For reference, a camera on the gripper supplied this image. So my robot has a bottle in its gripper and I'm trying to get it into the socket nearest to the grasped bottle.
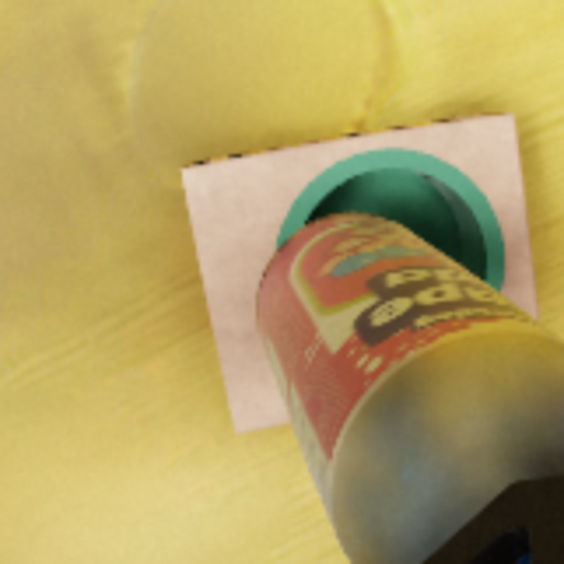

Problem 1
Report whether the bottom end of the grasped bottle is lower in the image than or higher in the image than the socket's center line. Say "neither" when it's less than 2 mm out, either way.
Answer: Lower

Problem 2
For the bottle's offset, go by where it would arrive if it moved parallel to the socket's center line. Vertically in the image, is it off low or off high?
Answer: Low

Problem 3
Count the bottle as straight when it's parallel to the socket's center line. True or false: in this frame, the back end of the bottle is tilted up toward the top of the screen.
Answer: False

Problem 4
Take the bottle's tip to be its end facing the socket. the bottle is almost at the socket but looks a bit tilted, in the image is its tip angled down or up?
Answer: its tip is angled up.

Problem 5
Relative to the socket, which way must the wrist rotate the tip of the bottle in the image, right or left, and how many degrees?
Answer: Right, 3.9 degrees

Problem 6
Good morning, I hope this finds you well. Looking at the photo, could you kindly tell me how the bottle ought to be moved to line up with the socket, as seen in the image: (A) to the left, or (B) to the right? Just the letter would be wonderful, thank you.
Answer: B
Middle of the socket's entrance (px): (392, 266)
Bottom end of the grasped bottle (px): (350, 306)
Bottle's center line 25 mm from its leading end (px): (366, 327)
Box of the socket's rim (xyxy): [294, 168, 486, 361]
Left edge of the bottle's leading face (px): (255, 312)
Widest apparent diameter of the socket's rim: 196 px
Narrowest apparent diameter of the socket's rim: 189 px
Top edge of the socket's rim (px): (391, 168)
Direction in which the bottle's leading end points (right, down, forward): [-0.27, -0.37, 0.89]
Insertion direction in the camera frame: [-0.20, -0.30, 0.93]

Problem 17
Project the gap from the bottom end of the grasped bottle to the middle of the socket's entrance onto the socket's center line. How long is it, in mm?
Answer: Can't tell exactly from nearly end-on: roughly 1 to 34 mm. A side view would help.
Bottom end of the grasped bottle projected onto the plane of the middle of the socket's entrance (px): (348, 302)
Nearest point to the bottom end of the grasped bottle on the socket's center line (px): (395, 268)
